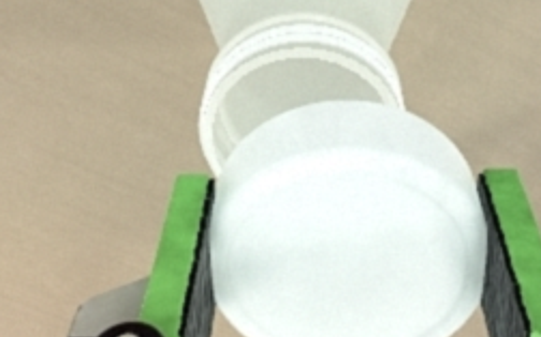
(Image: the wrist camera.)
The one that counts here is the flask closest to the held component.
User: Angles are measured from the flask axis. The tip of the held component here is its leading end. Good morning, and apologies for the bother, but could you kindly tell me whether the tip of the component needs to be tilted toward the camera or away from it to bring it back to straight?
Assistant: Away
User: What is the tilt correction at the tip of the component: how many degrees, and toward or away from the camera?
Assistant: 1.8° away from the camera
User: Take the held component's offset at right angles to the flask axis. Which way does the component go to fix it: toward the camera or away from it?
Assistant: Toward the camera, 5.7 mm.
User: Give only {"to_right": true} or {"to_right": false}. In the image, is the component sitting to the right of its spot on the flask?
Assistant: {"to_right": true}
